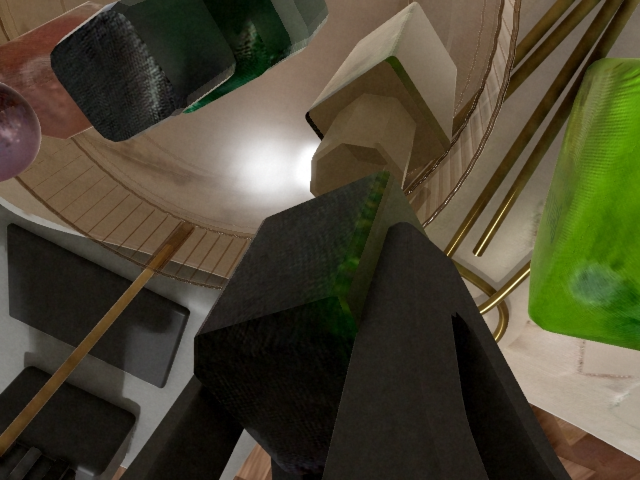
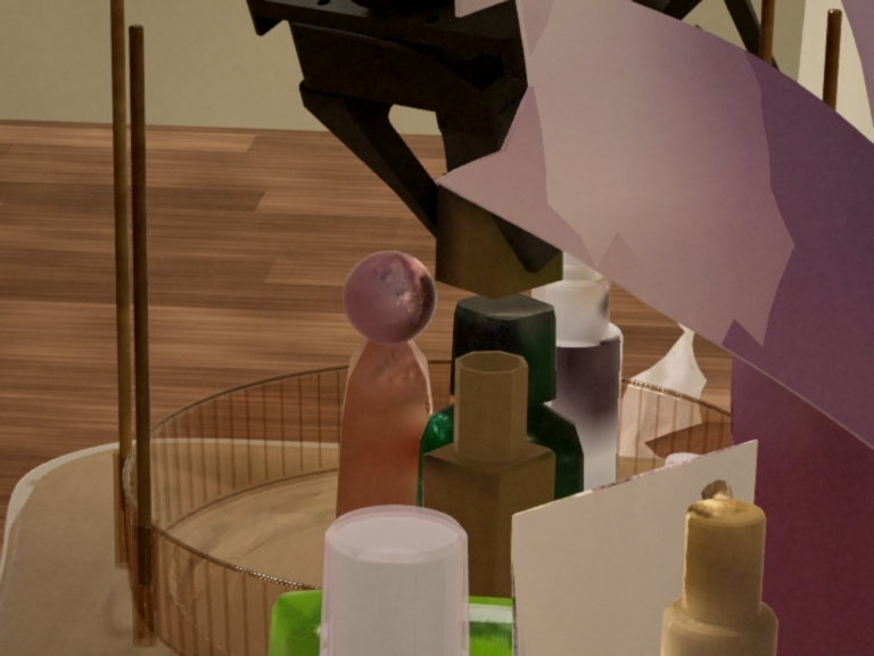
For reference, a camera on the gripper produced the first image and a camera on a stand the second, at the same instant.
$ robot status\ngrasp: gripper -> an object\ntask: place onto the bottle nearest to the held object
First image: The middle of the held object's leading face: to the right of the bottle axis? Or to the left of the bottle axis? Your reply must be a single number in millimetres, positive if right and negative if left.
7
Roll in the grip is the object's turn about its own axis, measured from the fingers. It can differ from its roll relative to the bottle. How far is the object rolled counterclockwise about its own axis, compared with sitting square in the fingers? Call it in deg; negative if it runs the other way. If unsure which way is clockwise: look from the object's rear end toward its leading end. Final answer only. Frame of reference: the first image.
-8
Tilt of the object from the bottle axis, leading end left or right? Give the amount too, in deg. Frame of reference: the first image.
Left, 1 deg
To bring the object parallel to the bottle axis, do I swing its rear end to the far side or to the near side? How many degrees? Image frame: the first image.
Near side, 1 deg
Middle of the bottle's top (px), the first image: (355, 182)
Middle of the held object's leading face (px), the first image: (361, 262)
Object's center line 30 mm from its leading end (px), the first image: (322, 393)
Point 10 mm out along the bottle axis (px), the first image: (346, 204)
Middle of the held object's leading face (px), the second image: (498, 279)
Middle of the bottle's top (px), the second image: (491, 362)
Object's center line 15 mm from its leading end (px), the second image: (499, 233)
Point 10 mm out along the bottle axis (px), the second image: (492, 332)
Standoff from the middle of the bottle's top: 29 mm
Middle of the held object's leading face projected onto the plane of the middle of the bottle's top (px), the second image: (496, 369)
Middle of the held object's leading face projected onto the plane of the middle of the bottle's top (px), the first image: (384, 186)
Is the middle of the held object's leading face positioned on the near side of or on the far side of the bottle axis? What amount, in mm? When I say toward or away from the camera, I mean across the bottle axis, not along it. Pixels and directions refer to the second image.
Near side, 7 mm
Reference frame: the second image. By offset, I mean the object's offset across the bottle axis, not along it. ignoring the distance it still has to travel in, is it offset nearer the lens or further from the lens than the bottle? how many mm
nearer the lens, 7 mm
